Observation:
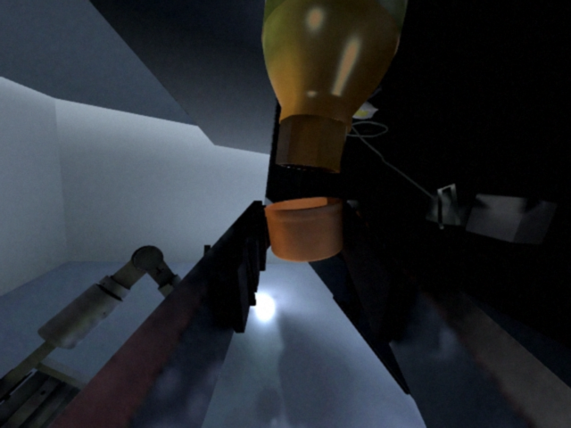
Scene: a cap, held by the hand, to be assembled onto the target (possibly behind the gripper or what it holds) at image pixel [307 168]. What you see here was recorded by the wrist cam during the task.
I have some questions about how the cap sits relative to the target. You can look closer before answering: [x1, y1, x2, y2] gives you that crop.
[250, 140, 400, 290]
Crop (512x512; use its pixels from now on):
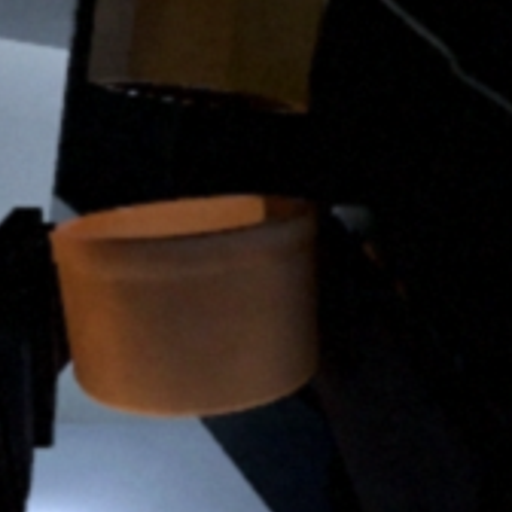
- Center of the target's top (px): (198, 97)
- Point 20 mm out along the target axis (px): (171, 266)
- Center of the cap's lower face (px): (179, 215)

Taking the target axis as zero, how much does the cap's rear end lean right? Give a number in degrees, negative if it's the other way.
14.4

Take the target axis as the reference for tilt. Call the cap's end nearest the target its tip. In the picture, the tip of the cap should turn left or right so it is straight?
right
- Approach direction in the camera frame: [0.14, -0.97, -0.18]

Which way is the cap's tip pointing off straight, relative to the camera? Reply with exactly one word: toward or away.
toward

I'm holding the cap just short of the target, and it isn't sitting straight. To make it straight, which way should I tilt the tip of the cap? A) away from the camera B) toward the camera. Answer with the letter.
A
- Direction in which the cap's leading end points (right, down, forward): [-0.11, -0.98, -0.19]

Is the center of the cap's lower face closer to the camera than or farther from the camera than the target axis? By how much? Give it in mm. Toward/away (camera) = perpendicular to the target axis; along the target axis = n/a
Unclear from this view: somewhere between 5.0 mm closer and 15.0 mm farther. A closer look or another angle would help.
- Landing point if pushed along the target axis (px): (197, 97)
